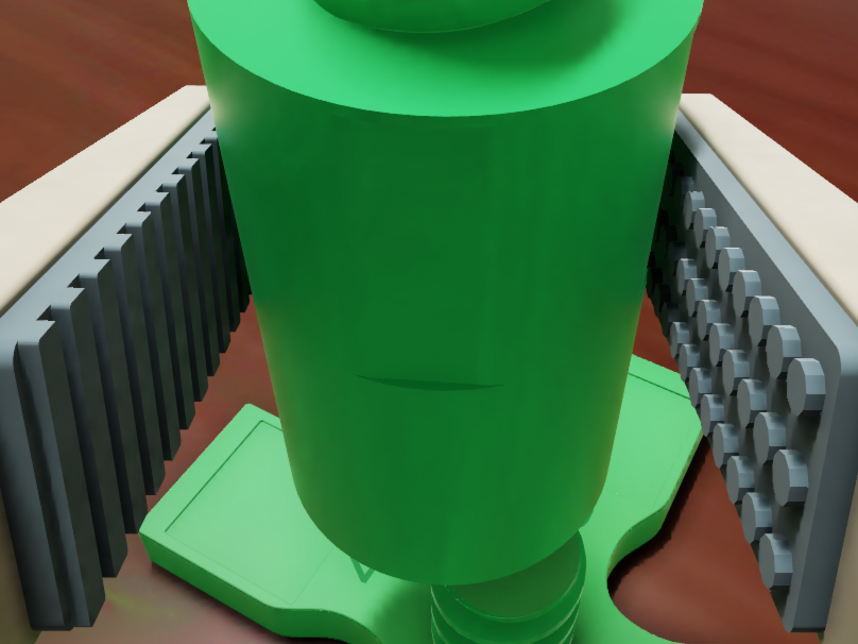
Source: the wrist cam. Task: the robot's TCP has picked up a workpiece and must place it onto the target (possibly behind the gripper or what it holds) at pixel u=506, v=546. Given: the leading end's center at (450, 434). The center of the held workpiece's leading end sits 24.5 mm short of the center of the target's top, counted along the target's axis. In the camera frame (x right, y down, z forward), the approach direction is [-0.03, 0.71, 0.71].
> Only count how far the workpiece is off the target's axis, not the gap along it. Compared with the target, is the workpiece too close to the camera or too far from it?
Too far

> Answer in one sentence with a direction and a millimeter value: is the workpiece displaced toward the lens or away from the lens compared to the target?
It is displaced 2 mm away from the lens.

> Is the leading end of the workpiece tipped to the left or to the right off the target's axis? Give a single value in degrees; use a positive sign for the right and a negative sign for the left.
0

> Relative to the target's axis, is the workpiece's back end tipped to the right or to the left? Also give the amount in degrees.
0 degrees
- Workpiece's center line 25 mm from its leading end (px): (450, 307)
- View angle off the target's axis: 29 degrees
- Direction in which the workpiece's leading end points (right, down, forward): [-0.02, 0.71, 0.71]
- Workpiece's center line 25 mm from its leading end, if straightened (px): (451, 307)
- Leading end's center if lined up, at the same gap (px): (515, 453)
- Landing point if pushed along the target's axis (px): (450, 529)
